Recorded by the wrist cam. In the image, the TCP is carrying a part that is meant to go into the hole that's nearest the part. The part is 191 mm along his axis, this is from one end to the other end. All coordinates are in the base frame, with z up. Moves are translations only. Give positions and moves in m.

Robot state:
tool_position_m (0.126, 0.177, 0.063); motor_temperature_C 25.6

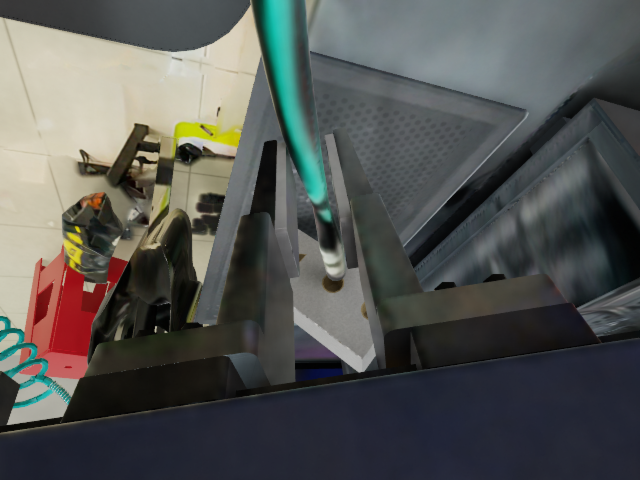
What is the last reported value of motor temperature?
25.6 C
